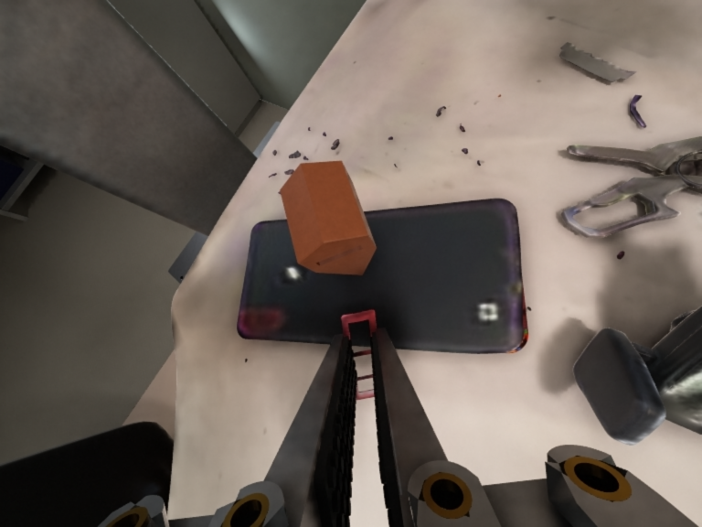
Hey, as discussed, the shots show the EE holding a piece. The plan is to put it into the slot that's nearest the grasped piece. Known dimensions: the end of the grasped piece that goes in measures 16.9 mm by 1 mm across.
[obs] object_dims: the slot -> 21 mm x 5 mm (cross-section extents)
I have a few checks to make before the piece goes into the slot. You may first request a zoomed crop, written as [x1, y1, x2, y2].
[210, 190, 470, 450]
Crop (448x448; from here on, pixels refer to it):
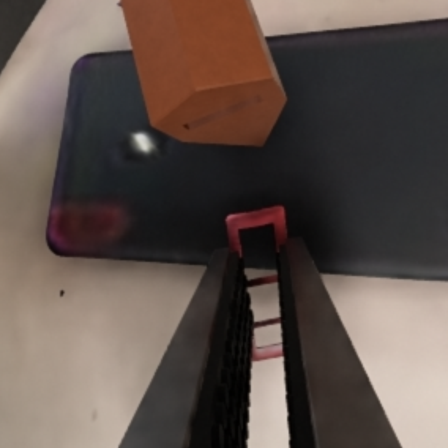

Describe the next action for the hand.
Tilt the piece's tail end 7° to the right and 14° nearer to the camera, pivoting on its leading end. Twist it 6° anticlockwise, as seen from its tail end. Move the piece 18 mm nearer to the camera. Then push it straight in.

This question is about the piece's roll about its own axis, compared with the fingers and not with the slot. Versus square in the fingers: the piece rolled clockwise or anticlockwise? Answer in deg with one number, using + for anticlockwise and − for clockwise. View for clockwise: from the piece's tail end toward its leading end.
3

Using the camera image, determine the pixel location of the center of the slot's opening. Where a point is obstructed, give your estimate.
(222, 113)

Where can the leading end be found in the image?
(254, 210)

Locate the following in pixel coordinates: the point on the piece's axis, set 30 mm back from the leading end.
(274, 321)

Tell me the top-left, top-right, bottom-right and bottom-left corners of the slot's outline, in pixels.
(181, 125), (258, 94), (263, 100), (189, 130)

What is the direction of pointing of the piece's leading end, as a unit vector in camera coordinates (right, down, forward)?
[-0.18, -0.98, 0.09]

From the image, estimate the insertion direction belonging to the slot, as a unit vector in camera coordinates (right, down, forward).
[-0.29, -0.90, 0.32]

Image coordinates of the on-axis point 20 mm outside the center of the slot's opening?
(246, 188)

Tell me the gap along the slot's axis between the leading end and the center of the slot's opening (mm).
23 mm

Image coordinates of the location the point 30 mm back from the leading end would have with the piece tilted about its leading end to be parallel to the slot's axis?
(289, 324)

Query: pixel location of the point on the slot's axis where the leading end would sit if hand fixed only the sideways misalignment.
(249, 200)

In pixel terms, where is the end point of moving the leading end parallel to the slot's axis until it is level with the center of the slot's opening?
(230, 134)
